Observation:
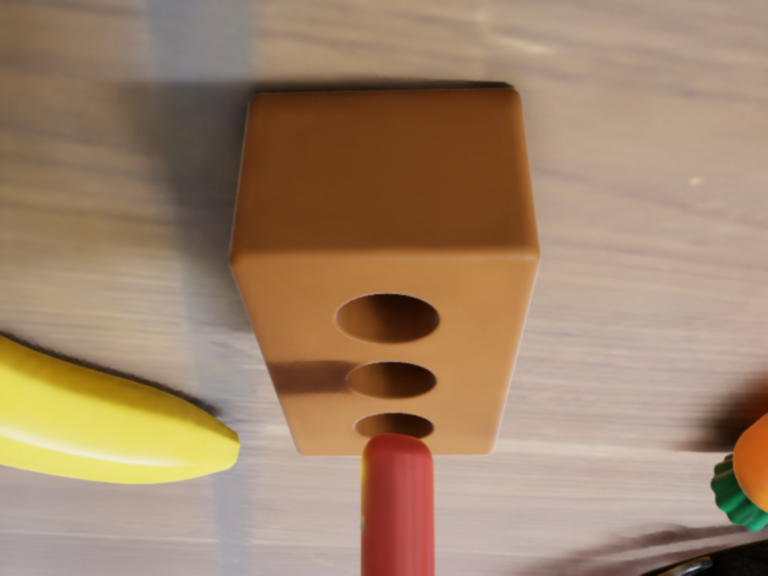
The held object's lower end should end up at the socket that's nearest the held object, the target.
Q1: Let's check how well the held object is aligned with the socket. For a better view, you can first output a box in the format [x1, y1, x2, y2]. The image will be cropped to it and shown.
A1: [220, 246, 550, 576]
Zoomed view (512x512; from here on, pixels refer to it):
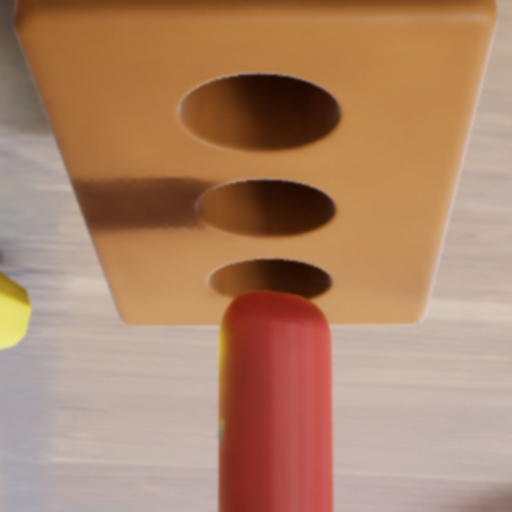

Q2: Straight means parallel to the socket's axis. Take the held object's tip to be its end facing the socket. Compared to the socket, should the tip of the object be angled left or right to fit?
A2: Left.

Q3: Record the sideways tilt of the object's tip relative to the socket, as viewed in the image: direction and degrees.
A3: Right, 4.5°

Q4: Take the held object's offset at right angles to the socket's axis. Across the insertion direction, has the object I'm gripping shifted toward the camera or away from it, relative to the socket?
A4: It has shifted toward the camera.

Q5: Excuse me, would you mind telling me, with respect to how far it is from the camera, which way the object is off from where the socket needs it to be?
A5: Too near the camera

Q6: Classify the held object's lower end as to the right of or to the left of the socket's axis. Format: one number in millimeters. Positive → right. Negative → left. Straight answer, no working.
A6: 1.3

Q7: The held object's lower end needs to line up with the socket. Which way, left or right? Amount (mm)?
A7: 1.3 mm left

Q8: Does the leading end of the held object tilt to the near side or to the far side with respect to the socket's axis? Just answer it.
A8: Near side

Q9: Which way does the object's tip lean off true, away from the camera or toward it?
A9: Toward
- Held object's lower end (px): (274, 295)
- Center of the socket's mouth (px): (265, 210)
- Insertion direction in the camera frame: [0.00, -0.85, 0.53]
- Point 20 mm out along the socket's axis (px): (265, 345)
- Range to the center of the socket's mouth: 17.8 cm
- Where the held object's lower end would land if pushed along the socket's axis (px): (274, 200)
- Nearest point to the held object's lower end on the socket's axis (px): (265, 304)
